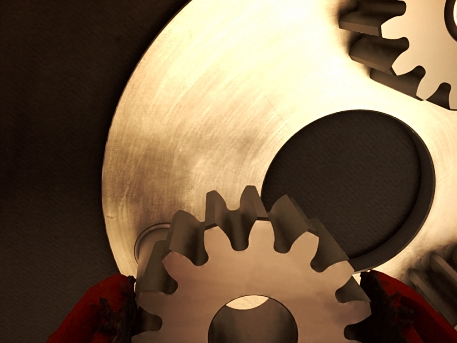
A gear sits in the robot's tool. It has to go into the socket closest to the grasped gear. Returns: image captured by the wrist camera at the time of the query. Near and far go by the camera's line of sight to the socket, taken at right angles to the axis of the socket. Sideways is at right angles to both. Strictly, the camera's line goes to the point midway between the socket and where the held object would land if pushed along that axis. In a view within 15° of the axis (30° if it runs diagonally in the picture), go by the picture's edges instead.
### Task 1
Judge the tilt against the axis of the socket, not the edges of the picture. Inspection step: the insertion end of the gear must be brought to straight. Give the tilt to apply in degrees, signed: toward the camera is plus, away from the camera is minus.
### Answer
11°

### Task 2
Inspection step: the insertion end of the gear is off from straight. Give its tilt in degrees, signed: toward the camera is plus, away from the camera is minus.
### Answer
-11°

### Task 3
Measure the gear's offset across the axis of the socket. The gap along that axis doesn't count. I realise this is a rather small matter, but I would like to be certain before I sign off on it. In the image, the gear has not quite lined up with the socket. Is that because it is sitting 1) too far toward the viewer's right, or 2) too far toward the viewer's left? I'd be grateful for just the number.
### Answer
2

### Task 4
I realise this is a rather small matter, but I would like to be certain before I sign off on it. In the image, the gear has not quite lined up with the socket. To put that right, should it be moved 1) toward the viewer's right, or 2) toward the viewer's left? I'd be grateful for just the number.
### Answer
1

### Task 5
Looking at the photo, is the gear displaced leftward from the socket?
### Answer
Yes
